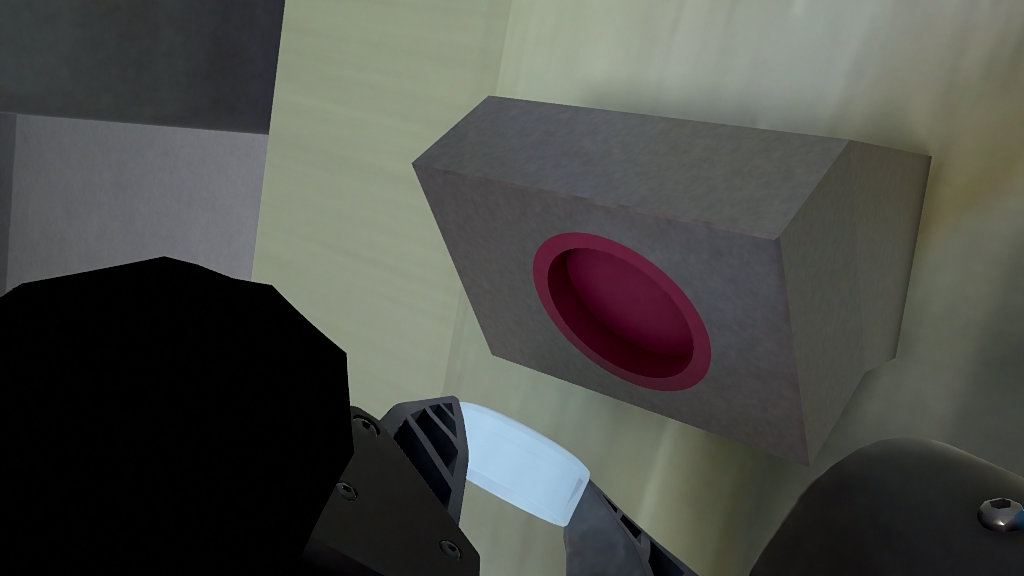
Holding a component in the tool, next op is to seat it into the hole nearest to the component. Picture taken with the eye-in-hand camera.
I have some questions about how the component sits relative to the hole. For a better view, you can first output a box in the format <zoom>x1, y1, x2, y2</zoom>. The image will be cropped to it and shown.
<zoom>390, 116, 850, 576</zoom>
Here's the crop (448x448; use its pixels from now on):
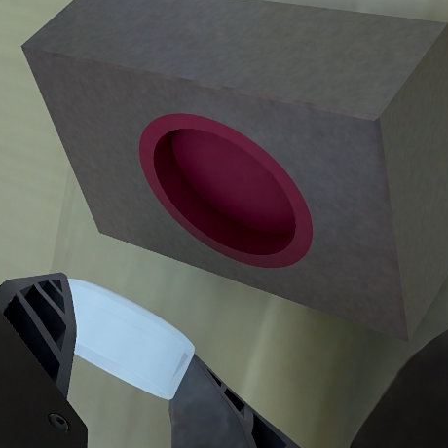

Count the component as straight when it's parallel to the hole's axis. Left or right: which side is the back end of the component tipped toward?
Right

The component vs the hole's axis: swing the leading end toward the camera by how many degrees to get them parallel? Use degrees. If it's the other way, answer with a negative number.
-15

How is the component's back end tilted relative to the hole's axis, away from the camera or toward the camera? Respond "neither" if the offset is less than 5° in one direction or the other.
Away

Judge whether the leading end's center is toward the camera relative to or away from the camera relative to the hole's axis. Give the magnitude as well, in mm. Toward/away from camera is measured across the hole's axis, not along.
Away, 16 mm

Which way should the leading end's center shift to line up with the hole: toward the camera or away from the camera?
Toward

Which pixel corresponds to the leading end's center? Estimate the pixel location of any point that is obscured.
(130, 312)

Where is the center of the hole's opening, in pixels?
(221, 194)

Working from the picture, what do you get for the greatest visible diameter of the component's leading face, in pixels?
148 px

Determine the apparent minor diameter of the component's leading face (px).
21 px

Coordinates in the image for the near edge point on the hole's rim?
(252, 155)

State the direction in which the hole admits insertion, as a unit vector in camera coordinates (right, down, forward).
[0.59, -0.63, 0.50]

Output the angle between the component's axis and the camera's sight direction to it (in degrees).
82°

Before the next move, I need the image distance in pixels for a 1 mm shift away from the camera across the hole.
2.5

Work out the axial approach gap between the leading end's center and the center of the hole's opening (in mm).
28 mm

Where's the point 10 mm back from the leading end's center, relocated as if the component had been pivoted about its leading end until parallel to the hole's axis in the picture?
(103, 345)

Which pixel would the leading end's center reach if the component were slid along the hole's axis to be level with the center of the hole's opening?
(200, 226)
